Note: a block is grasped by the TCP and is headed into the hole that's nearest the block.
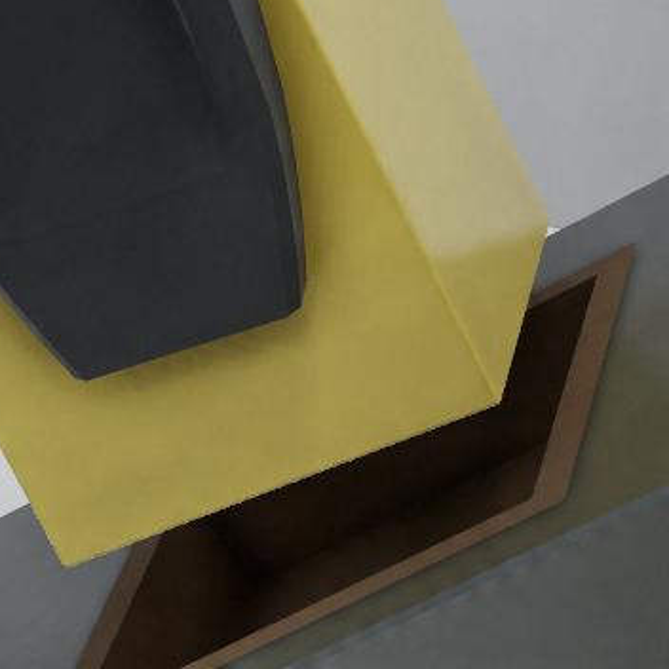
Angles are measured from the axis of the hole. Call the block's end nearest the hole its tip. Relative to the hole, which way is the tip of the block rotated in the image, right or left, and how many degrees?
Left, 6 degrees
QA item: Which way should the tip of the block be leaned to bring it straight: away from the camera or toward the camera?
The tip should be leaned 2° toward the camera.
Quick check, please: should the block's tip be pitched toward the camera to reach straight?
Yes
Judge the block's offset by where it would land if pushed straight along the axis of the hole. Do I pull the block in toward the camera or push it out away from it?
Pull it in toward the camera, 1.2 mm.
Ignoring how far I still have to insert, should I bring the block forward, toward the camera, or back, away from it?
I should bring it forward.
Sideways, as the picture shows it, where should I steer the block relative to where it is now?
Further left
